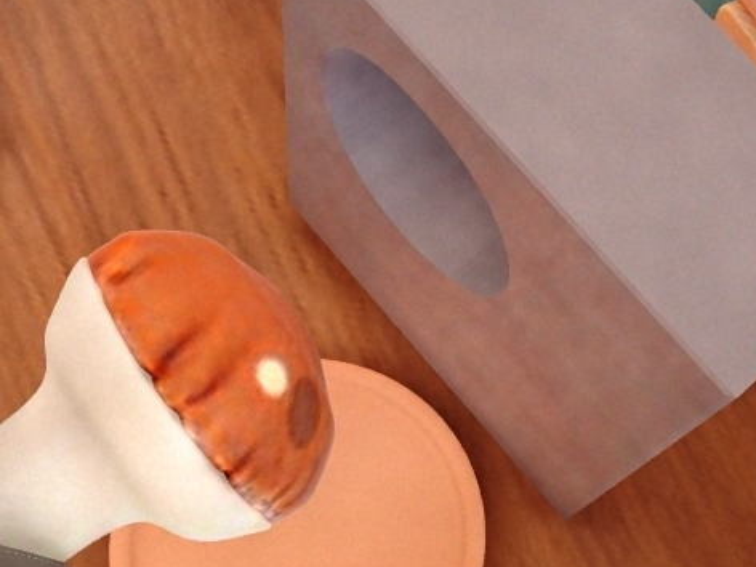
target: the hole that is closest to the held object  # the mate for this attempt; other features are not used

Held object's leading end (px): (295, 317)
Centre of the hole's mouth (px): (411, 177)
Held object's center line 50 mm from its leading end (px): (7, 506)
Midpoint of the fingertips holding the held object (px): (20, 515)
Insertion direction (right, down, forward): [0.74, -0.59, 0.34]
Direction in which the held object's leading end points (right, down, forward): [0.79, -0.54, 0.29]
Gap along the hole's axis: 32.3 mm
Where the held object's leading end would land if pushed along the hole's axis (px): (449, 202)
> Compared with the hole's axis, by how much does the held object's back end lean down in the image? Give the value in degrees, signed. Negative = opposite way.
-4
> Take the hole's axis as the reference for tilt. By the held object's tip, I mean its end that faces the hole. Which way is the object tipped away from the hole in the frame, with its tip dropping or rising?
dropping
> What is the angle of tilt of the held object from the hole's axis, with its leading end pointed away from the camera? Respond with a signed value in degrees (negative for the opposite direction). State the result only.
-3
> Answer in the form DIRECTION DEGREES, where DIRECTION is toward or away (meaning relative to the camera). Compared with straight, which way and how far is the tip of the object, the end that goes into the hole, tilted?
toward 3
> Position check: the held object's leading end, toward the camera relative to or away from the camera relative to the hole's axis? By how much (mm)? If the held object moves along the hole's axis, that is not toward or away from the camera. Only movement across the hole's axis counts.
Toward, 8.1 mm
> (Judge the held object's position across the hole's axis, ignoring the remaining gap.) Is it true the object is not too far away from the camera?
Yes
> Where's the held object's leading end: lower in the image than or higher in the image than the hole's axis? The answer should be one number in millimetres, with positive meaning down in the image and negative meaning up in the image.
7.2
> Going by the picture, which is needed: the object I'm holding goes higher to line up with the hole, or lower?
higher
